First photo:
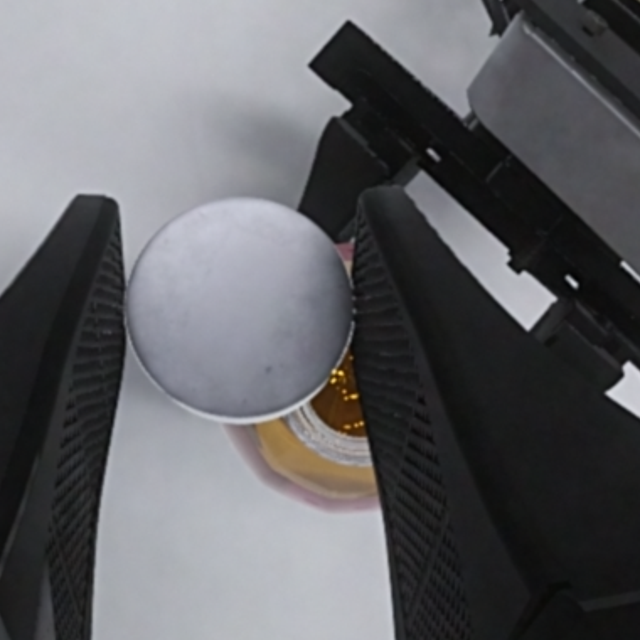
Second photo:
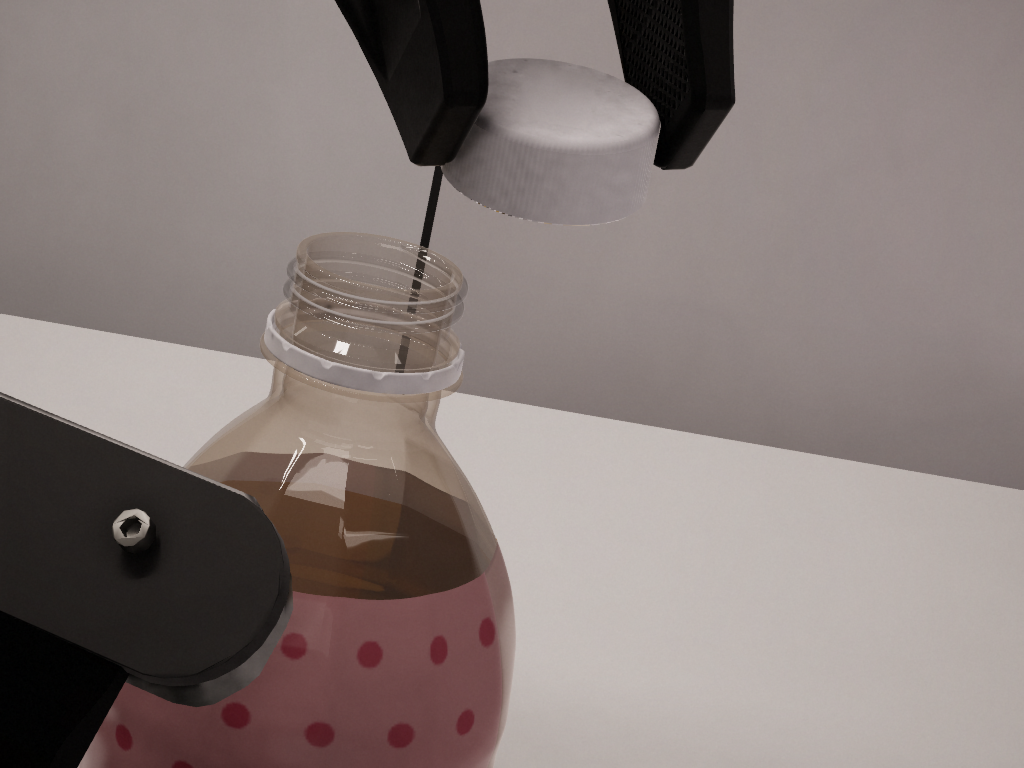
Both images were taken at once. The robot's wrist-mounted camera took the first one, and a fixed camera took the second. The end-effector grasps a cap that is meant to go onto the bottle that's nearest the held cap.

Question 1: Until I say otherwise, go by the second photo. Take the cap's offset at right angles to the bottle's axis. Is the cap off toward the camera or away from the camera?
toward the camera
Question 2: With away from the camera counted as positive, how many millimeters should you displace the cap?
3 mm
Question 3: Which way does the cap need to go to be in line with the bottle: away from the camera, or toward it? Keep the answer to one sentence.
It needs to go away from the camera.
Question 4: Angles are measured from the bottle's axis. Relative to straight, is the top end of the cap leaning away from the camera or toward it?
It leans 8 degrees toward the camera.
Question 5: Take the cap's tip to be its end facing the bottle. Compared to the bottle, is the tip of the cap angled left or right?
Right.
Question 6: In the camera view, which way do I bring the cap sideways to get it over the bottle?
To the left
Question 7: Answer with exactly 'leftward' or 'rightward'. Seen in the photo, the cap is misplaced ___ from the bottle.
rightward
